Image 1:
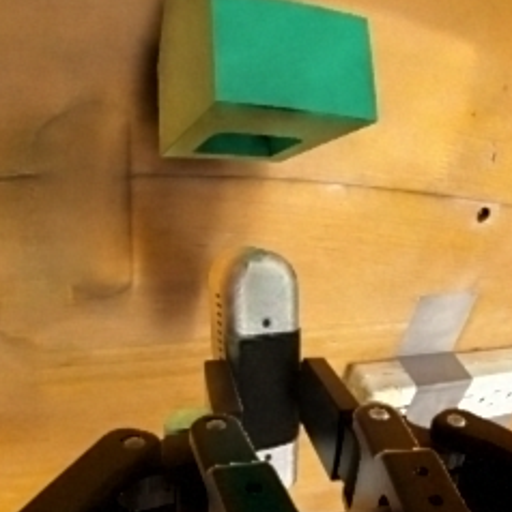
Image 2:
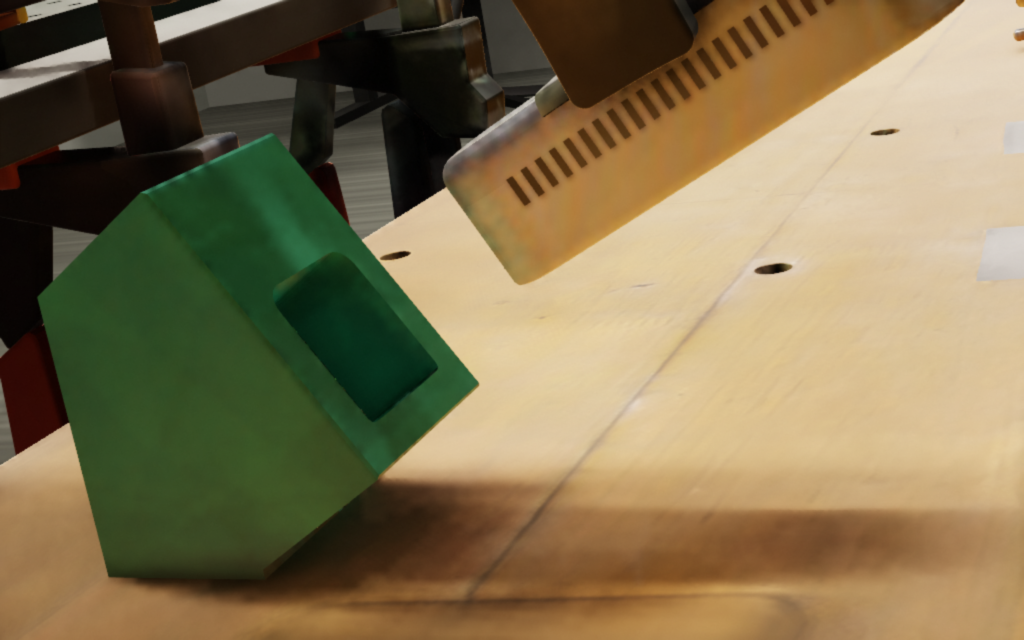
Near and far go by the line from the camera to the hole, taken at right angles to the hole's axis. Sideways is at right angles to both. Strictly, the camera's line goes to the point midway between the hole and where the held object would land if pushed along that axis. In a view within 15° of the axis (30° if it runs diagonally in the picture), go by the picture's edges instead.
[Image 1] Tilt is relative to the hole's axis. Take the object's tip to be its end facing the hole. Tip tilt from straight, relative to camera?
7.3° toward the camera.
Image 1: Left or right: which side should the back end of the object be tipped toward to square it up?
Left
